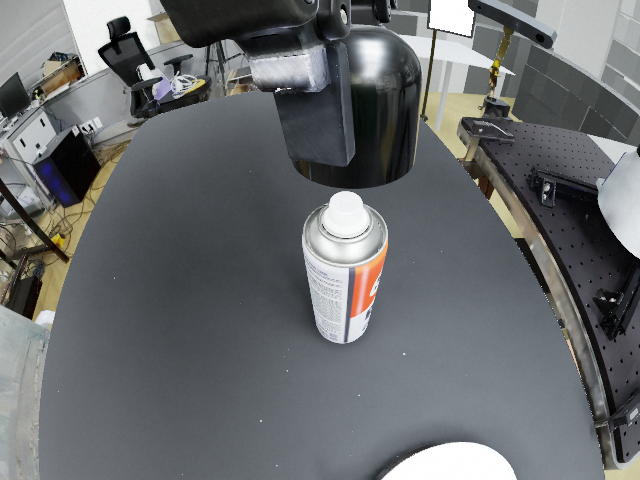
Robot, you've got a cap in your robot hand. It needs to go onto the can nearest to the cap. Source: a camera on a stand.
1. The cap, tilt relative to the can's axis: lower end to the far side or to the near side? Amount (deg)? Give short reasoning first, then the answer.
Lower end at (353, 150)
30 mm back along its center line: (351, 84)
If it were straight, that would be at (354, 85)
The difference has a component of 1.2 px to the far side
At about 0.9 px/mm, that's 1.2 / 0.9 = 1.3 mm
Its top leans asin(1.3 / 30) = 2° that way, so its lower end points to the near side
Answer: Near side, 2°
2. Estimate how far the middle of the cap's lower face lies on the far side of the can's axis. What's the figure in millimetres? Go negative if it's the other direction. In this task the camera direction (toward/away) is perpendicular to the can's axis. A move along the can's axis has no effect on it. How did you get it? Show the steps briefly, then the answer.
Lower end at (353, 150), can at (346, 201)
Gap along the axis ≈ 35.3 mm
Pushed straight on, it lands at (350, 208)
Its miss has a component of 6.6 px to the near side
Scale that way ≈ 1.36 px/mm
Offset = 6.6 / 1.36 = 4.9 mm
Answer: -4.9
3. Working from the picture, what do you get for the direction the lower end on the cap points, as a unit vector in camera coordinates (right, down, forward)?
[0.08, 0.65, 0.76]
